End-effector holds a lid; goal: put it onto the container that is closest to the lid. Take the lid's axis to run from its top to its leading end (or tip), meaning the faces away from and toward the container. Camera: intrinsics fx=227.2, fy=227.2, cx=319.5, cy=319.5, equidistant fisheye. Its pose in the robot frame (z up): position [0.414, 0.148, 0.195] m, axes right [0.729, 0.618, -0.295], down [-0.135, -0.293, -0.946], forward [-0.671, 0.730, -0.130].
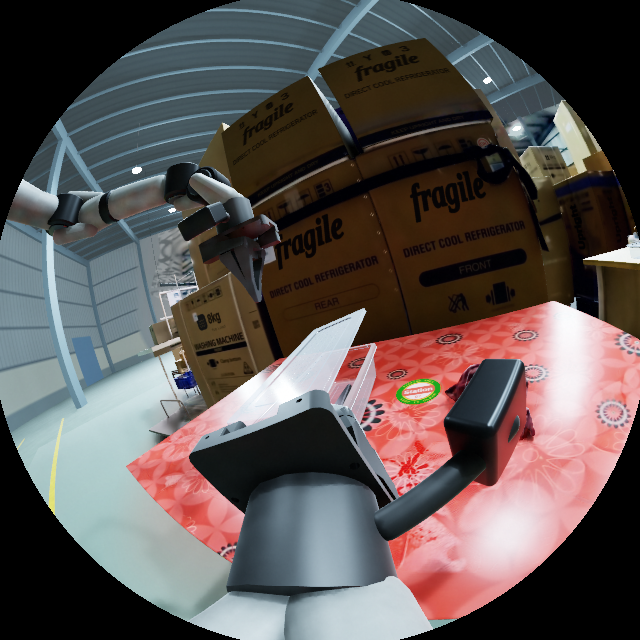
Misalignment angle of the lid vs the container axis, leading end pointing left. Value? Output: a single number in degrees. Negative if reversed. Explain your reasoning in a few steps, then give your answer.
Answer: Leading end at (315, 355)
10 mm back along its center line: (312, 349)
If it were straight, that would be at (313, 348)
The difference has a component of 1.3 px left
At about 0.72 px/mm, that's 1.3 / 0.72 = 1.8 mm
Its top leans asin(1.8 / 10) = 10° that way, so its leading end points right
Answer: -10
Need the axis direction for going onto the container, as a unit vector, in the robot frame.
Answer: [0.00, 0.00, -1.00]
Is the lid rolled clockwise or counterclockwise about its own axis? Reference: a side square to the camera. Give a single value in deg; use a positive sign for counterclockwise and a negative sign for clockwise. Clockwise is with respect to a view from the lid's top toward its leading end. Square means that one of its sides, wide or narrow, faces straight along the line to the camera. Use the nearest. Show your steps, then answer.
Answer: Across its leading end, its midline runs from (284, 366) to (352, 341)
Square to the camera, that would run from (279, 375) to (351, 334)
So it's rolled about 31° clockwise
Answer: -31
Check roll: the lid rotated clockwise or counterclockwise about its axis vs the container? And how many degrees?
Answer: counterclockwise, 1°
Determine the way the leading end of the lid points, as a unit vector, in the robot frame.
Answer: [0.13, 0.14, -0.98]
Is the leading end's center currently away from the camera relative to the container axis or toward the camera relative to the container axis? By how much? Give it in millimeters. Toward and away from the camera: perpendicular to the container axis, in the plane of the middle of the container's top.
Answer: Can't tell exactly from this view: probably between 5.0 mm toward and 12.0 mm away. A closer look or another angle would help.
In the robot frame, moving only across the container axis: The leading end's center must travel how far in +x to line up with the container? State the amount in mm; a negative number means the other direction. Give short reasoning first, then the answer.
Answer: Move right ≈ 0.3 mm, along [0.69, 0.72, 0.00]
Move away from the camera ≈ -0.7 mm, along [-0.72, 0.69, 0.00]
x: 0.3 × 0.69 + -0.7 × -0.72 = 0.7 mm
Answer: +0.7
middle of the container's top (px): (324, 381)
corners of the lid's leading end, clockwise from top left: (315, 332), (366, 310), (316, 416), (227, 428)
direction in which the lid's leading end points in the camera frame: [0.47, 0.87, 0.14]
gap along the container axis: 40.8 mm
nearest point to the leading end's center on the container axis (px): (315, 355)
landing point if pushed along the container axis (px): (324, 380)
